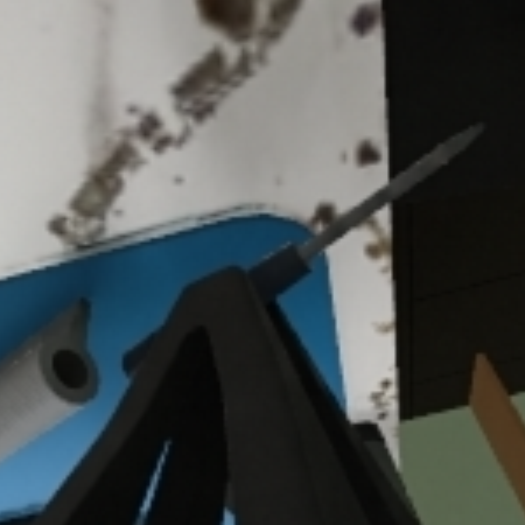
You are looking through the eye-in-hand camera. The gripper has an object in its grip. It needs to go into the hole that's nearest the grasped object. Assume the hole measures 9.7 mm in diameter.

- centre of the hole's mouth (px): (70, 368)
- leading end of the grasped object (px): (132, 369)
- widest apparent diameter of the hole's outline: 45 px
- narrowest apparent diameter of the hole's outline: 31 px
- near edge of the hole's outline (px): (57, 377)
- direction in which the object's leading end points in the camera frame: [-0.77, 0.55, 0.31]
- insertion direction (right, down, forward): [-0.75, 0.54, 0.38]
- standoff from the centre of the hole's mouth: 8.3 mm
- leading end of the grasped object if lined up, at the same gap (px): (96, 350)
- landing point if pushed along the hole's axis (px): (107, 386)
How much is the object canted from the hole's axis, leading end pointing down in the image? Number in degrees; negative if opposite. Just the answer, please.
0
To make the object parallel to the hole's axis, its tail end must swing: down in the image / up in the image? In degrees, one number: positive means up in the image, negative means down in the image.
0
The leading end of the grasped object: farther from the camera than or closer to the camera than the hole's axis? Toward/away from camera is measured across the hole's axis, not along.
farther
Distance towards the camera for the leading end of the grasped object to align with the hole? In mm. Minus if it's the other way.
6.9
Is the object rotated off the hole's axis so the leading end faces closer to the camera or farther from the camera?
closer
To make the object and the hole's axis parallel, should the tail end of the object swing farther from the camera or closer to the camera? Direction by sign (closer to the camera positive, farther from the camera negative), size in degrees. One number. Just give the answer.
5
